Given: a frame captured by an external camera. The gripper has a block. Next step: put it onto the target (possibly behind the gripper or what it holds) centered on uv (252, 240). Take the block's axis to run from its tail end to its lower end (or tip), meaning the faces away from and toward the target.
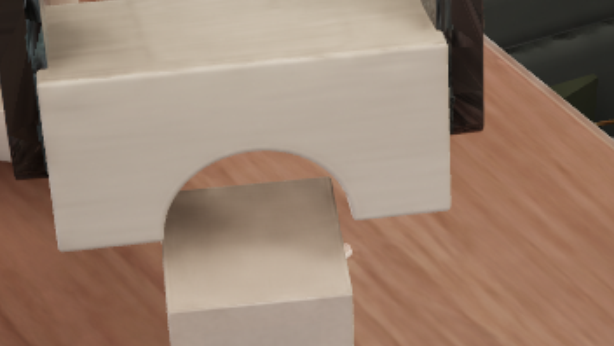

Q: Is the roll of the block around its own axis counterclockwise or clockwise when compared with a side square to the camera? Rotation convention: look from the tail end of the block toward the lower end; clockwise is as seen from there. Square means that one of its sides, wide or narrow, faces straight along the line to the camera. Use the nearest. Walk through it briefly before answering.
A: Across its lower end, its midline runs from (56, 209) to (436, 168)
Square to the camera, that would run from (56, 203) to (437, 174)
So it's rolled about 4° counterclockwise
Final answer: Counterclockwise

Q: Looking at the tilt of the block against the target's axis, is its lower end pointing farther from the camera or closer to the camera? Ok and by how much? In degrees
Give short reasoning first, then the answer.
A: Lower end at (248, 188)
20 mm back along its center line: (239, 75)
If it were straight, that would be at (241, 87)
The difference has a component of 14.4 px farther from the camera
At about 3.84 px/mm, that's 14.4 / 3.84 = 3.8 mm
Its tail end leans asin(3.8 / 20) = 11° that way, so its lower end points closer to the camera
Final answer: Closer, 11°

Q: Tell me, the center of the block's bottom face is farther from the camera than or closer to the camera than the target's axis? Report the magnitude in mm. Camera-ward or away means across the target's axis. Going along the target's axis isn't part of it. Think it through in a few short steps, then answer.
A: Lower end at (248, 188), target at (252, 240)
Gap along the axis ≈ 6.7 mm
Pushed straight on, it lands at (250, 221)
Its miss has a component of 19.3 px farther from the camera
Scale that way ≈ 4.01 px/mm
Offset = 19.3 / 4.01 = 4.8 mm
Final answer: Farther, 4.8 mm

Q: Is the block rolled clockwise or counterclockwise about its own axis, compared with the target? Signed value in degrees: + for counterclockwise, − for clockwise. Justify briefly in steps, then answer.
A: Across its lower end, its midline runs from (56, 209) to (436, 168)
Matched to the target, that would run from (56, 206) to (436, 171)
So it's rolled about 1° counterclockwise
Final answer: 1

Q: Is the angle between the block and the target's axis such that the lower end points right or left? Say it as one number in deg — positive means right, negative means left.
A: 1
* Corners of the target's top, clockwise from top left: (154, 189), (332, 173), (355, 294), (165, 312)
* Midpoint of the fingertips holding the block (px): (245, 156)
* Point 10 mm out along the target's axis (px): (249, 191)
